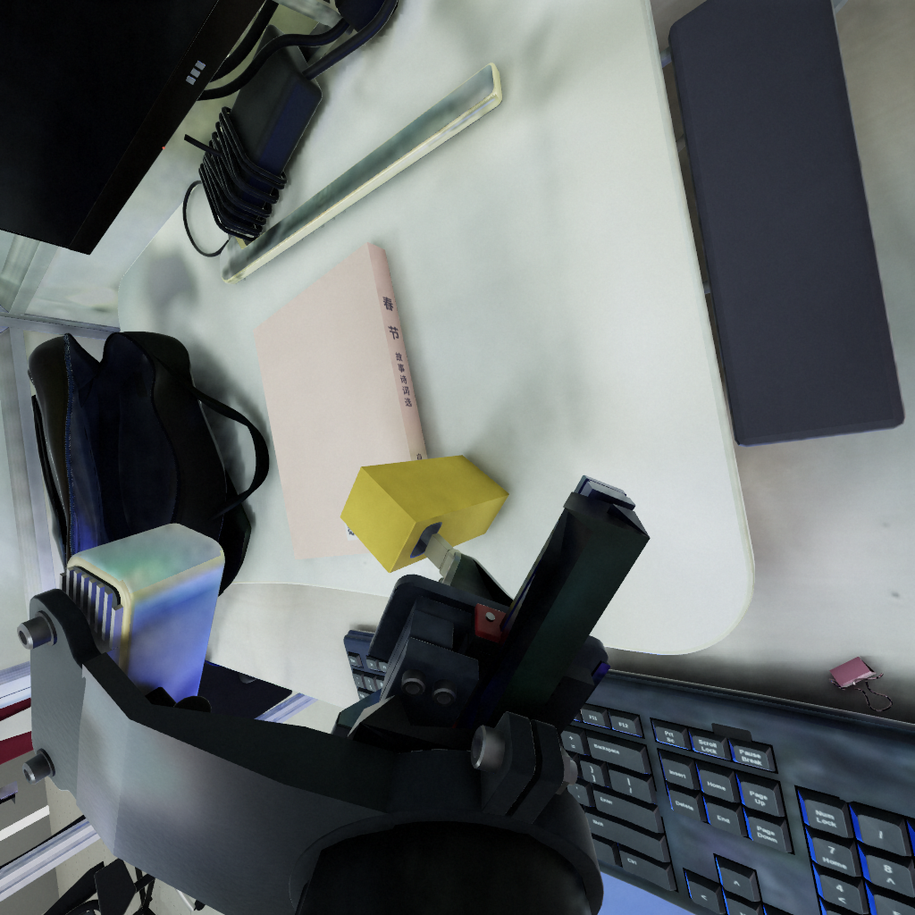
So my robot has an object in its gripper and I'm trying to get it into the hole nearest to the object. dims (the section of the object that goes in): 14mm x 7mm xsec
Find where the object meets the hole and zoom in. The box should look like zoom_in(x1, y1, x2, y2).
zoom_in(380, 510, 480, 610)
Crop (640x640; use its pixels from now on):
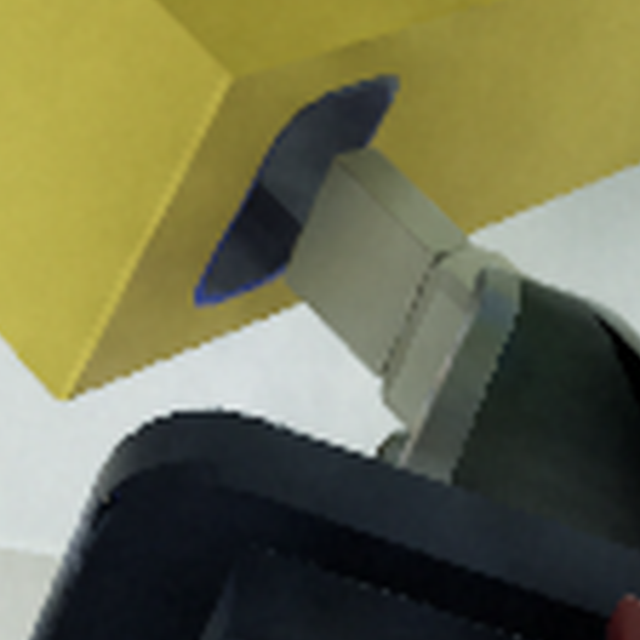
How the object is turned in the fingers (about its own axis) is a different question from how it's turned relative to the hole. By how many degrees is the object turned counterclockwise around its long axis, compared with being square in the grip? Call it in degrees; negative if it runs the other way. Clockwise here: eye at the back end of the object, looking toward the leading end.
1
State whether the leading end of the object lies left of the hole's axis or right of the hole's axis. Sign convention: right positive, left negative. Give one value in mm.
1
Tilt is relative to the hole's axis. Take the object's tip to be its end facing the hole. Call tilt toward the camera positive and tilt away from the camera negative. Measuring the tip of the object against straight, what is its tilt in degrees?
-8°
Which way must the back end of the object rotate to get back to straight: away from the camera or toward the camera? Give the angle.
Away from the camera, 8°
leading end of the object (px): [326, 211]
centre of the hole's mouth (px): [297, 191]
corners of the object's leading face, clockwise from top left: [332, 152], [375, 143], [321, 268], [277, 279]
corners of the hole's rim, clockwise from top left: [294, 111], [402, 76], [299, 263], [189, 307]
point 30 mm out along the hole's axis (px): [571, 471]
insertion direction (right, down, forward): [-0.68, -0.57, 0.45]
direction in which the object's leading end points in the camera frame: [-0.65, -0.50, 0.57]
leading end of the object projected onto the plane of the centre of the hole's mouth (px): [302, 186]
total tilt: 8°
